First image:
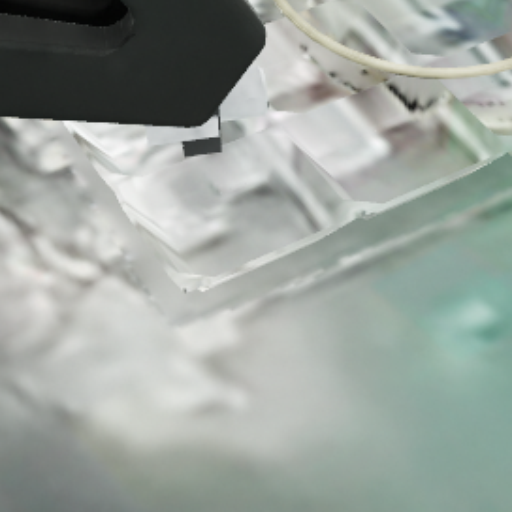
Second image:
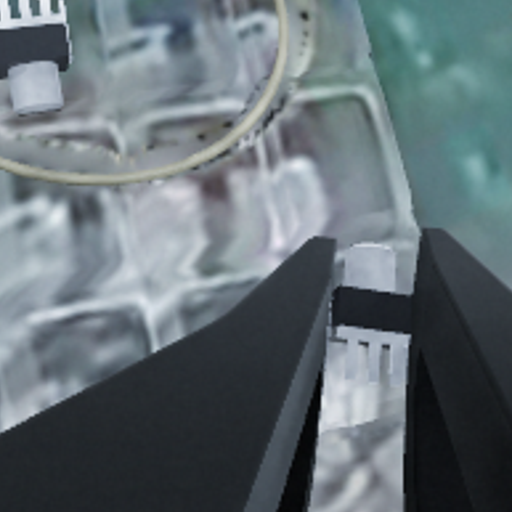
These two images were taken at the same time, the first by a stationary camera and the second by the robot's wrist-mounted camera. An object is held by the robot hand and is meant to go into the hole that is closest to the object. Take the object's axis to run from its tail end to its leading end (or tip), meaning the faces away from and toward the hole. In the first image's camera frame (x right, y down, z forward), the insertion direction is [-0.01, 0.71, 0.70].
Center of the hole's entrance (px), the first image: (234, 202)
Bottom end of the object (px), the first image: (197, 127)
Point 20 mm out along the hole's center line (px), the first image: (231, 88)
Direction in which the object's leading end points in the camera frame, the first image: [0.00, 0.71, 0.71]
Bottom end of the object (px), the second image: (355, 326)
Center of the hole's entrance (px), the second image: (374, 317)
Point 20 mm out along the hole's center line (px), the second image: (423, 282)
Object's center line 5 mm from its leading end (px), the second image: (367, 318)
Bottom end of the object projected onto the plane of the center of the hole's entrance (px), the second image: (336, 339)
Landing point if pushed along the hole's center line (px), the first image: (200, 177)

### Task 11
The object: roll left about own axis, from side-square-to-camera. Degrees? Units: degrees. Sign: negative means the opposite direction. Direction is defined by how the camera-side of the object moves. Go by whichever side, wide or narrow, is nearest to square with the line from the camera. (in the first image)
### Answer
-5

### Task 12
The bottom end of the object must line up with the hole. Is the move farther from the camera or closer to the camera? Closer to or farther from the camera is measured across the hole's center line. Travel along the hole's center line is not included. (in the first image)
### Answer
Closer

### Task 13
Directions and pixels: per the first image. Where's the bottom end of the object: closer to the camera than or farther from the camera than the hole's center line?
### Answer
Farther

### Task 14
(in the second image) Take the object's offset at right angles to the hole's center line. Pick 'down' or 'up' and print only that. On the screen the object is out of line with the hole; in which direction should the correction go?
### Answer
up

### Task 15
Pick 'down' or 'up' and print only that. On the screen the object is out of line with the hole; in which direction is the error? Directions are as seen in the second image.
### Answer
down
